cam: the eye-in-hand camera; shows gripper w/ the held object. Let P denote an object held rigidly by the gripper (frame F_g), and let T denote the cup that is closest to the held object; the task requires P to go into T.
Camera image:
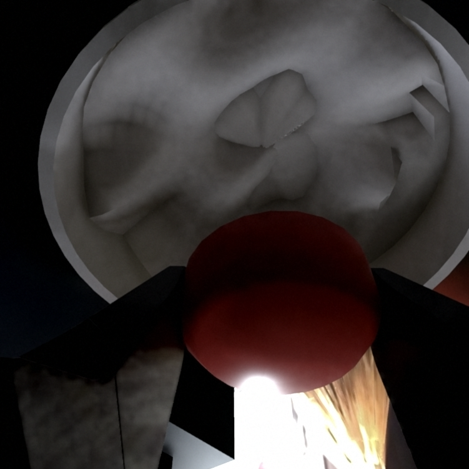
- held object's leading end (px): (275, 286)
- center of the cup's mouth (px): (267, 213)
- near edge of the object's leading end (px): (268, 210)
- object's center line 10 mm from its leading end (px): (279, 319)
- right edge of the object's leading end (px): (369, 277)
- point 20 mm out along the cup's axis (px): (272, 268)
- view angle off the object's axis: 44°
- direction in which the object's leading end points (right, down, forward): [0.00, -0.62, 0.78]
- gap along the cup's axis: 20.2 mm
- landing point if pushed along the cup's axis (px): (270, 230)
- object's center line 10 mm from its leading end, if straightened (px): (279, 320)
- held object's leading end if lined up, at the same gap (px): (272, 268)

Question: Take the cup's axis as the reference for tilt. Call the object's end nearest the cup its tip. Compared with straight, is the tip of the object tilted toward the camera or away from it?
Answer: The tip is tilted 2° away from the camera.

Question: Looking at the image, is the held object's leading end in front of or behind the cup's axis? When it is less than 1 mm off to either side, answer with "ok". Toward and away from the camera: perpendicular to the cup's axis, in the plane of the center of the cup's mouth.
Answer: behind

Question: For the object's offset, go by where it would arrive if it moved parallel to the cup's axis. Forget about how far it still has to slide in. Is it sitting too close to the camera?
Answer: No

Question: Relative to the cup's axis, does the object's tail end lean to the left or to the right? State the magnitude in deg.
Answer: 0°
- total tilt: 2°
